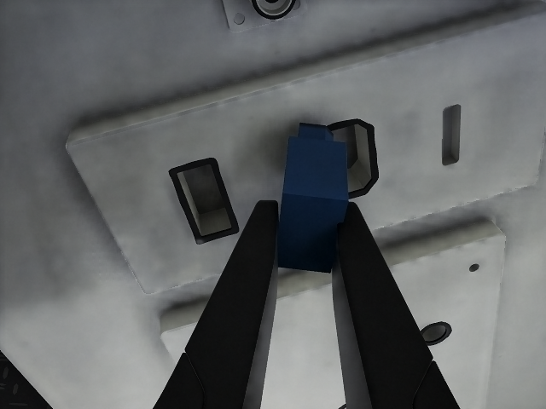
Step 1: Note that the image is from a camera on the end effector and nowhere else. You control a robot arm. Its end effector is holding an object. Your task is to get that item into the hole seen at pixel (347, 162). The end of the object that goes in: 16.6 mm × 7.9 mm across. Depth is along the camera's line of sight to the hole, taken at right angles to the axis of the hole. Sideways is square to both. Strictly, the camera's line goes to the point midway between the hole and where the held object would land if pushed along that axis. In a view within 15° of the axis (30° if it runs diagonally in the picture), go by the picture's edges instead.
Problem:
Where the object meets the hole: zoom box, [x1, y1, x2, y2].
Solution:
[200, 0, 430, 230]
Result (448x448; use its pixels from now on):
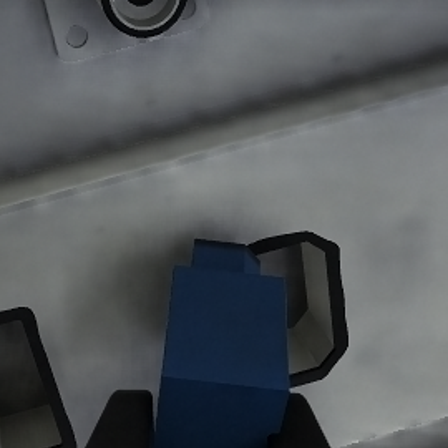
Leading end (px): (219, 299)
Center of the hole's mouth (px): (288, 315)
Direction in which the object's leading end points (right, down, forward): [0.09, -0.68, 0.72]
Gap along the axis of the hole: 3.1 mm
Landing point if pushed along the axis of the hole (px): (212, 287)
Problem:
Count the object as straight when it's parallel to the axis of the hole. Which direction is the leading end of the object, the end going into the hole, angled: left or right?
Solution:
right
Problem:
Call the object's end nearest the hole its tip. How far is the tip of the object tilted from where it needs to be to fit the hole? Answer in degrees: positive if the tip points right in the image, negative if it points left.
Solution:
+18°
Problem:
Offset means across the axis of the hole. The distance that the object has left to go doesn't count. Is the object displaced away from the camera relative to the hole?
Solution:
No
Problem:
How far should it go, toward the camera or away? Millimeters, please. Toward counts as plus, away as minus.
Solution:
-9.5 mm
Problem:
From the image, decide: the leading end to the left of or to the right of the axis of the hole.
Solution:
Left
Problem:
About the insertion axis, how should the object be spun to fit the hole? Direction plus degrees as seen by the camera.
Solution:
CCW 16°
